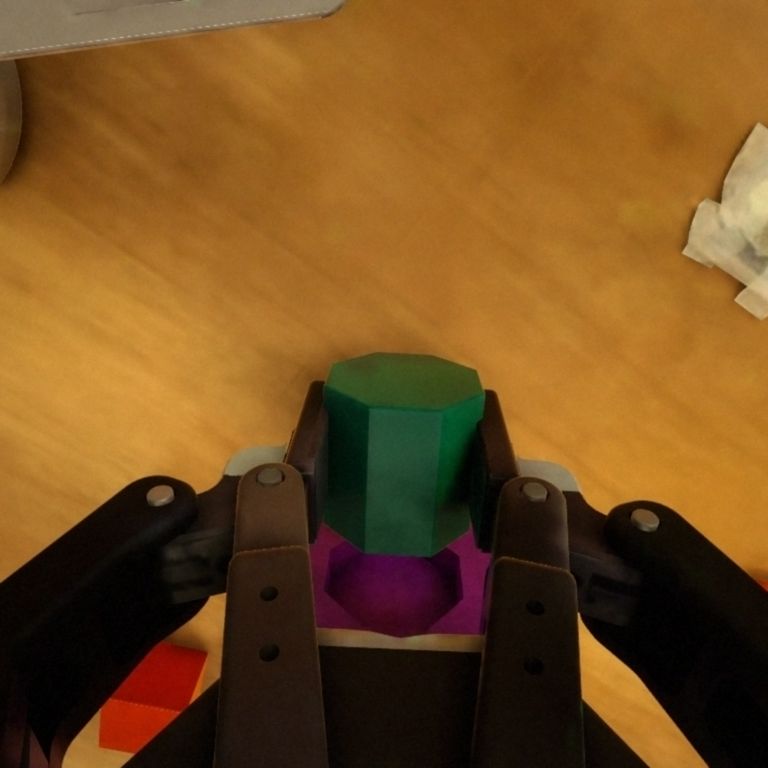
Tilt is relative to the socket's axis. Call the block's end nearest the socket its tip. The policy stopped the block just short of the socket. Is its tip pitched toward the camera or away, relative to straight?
Its tip is pitched toward the camera.
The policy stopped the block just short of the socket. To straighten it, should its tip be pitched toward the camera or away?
Its tip should be pitched away from the camera.
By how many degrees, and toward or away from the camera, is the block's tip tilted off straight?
5 degrees, toward the camera.
